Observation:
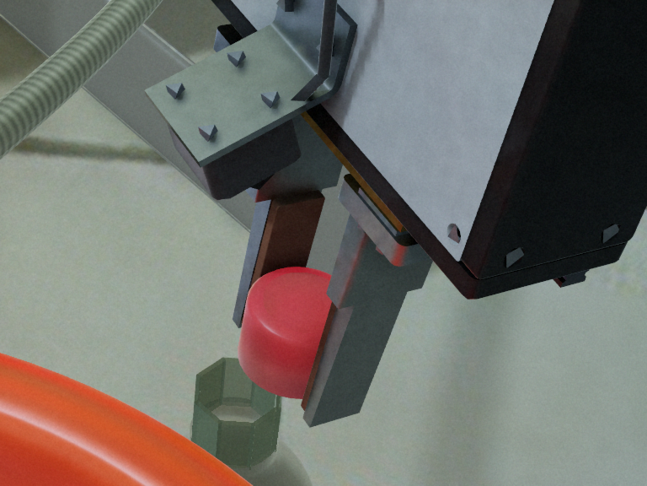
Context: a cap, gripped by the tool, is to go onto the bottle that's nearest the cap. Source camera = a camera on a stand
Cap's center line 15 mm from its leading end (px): (301, 323)
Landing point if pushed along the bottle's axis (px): (289, 383)
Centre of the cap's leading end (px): (292, 361)
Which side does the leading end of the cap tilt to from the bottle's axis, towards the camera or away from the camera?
Towards
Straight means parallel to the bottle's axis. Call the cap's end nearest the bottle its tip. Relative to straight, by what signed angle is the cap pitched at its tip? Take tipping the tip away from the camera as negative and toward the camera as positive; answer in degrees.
+4°
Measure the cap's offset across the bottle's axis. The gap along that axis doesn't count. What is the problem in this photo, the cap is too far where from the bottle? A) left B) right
B
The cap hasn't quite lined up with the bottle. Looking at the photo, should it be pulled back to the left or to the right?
It should be pulled back to the left.
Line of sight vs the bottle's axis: 40°
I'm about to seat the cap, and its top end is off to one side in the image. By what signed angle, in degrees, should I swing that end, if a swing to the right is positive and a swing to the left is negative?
-4°
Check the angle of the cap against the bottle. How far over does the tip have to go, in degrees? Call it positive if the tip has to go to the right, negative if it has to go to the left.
+4°
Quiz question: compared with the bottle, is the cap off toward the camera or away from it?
Away from it
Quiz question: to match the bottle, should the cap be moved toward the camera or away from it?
Toward it
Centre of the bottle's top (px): (238, 391)
